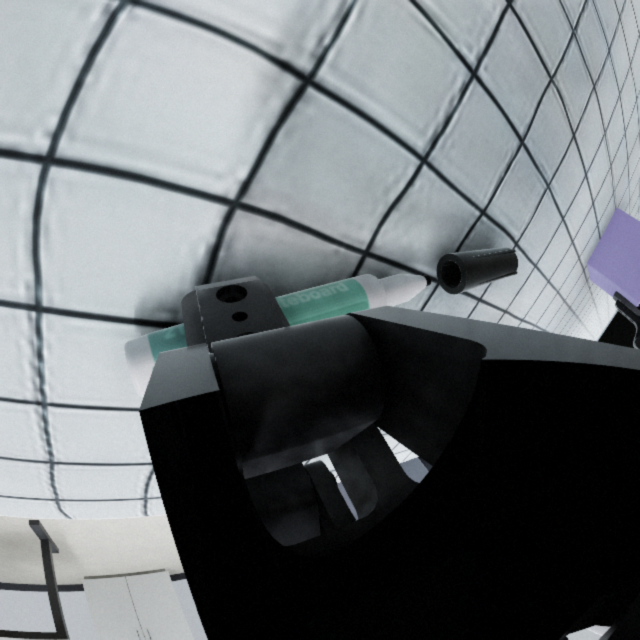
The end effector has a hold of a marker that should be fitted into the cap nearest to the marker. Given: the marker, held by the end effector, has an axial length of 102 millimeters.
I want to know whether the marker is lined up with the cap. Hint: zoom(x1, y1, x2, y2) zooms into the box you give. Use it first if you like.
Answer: zoom(360, 210, 500, 350)
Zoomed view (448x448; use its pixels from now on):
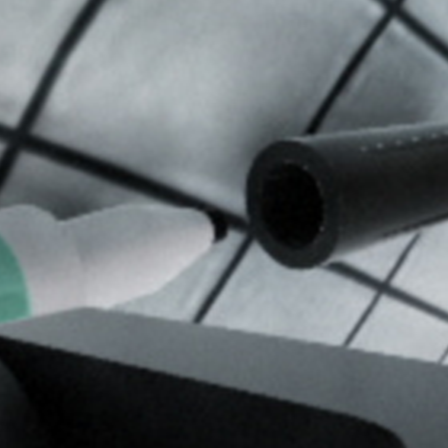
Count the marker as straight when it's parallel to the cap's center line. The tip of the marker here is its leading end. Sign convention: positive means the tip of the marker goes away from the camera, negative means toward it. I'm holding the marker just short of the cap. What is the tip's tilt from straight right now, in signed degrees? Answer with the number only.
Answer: 3
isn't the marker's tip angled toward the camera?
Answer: no
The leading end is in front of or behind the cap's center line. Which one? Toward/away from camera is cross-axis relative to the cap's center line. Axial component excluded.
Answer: Behind
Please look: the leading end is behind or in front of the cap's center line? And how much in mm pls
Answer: 4.0 mm behind
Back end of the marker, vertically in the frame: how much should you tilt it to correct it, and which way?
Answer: 2°, up
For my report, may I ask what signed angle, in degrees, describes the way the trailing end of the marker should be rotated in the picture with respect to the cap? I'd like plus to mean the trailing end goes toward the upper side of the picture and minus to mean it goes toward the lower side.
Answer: +2°
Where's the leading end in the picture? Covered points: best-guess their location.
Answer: (216, 225)
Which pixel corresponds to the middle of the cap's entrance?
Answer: (290, 205)
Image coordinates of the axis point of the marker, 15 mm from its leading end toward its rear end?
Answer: (125, 252)
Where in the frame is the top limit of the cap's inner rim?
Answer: (280, 164)
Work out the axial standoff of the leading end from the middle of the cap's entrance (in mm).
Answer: 9.1
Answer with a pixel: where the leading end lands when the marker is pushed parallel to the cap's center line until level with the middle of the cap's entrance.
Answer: (268, 213)
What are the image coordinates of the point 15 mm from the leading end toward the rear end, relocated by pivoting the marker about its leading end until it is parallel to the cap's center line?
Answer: (120, 247)
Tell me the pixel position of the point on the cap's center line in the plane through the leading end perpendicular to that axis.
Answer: (239, 217)
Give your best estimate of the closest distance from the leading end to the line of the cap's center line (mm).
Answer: 4.0
